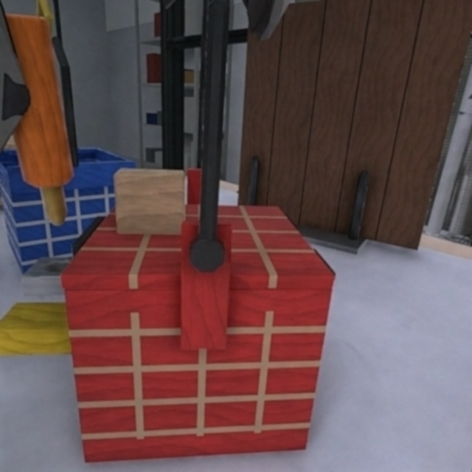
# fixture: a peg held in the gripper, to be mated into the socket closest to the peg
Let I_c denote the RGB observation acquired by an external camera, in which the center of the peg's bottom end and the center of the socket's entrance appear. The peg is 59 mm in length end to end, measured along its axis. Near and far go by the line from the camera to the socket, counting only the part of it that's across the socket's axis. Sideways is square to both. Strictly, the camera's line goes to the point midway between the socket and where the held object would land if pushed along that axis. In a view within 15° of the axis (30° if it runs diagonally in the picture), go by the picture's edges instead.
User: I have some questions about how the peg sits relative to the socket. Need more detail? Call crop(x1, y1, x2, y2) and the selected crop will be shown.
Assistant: crop(0, 100, 210, 310)
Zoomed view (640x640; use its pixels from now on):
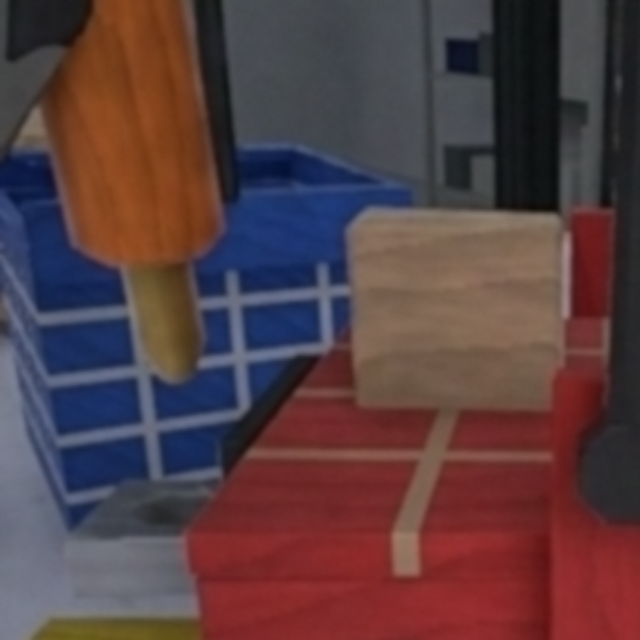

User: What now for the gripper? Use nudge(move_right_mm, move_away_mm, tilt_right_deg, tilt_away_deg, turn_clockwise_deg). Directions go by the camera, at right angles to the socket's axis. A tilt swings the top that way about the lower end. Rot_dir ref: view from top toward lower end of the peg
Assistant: nudge(-1.7, 0.4, 4, 8, 0)
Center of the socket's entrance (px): [178, 507]
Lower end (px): [179, 377]
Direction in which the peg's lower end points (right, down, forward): [-0.06, 0.87, 0.48]
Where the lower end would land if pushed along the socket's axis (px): [194, 506]
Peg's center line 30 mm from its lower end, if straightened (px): [145, 90]
